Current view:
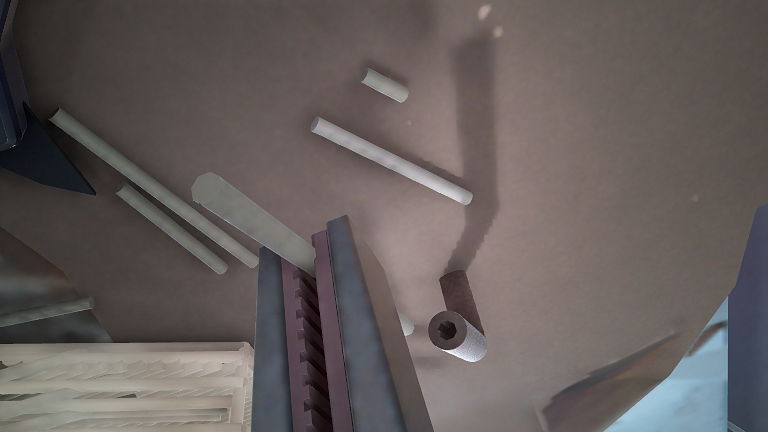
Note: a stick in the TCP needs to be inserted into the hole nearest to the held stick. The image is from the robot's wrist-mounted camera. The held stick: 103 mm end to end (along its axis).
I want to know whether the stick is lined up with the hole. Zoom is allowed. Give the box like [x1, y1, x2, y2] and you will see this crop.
[330, 270, 480, 420]
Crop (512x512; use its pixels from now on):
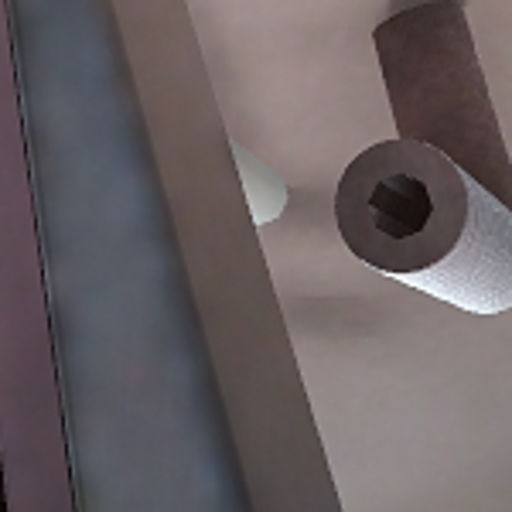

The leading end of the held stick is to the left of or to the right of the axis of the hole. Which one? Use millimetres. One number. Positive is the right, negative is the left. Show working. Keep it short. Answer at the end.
Leading end at (260, 196), hole at (400, 205)
Gap along the axis ≈ 6.2 mm
Pushed straight in, it lands at (277, 204)
Its miss has a component of 122.7 px to the left
Scale that way ≈ 11.98 px/mm
Offset = 122.7 / 11.98 = 10.2 mm
Answer: -10.2

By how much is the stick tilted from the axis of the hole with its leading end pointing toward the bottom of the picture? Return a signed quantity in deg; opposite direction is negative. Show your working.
Leading end at (260, 196)
10 mm back along its center line: (227, 173)
If it were straight, that would be at (231, 182)
The difference has a component of 9.1 px toward the top of the picture
At about 13.24 px/mm, that's 9.1 / 13.24 = 0.7 mm
Its rear end leans asin(0.7 / 10) = 4° that way, so its leading end points toward the bottom of the picture
Answer: +4
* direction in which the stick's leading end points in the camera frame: [0.28, 0.33, 0.90]
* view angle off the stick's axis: 18°
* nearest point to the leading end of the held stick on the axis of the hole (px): (387, 197)
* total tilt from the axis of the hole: 4°
